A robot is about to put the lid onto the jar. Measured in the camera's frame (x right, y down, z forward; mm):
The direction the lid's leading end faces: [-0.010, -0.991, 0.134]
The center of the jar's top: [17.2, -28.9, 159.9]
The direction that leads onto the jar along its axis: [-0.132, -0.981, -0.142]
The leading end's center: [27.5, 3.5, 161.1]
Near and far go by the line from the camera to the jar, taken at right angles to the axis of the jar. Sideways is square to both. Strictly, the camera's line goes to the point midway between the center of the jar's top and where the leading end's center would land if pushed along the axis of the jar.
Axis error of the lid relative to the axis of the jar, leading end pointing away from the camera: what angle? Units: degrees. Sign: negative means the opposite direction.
16.8
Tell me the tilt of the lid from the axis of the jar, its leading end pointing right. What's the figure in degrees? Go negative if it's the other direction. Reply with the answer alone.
4.7
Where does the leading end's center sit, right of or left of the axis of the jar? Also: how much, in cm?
Right, 0.64 cm
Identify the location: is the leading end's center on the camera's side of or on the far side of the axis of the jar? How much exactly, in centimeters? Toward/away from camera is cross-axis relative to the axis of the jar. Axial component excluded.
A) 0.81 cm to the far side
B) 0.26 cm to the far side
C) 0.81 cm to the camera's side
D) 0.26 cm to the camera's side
D
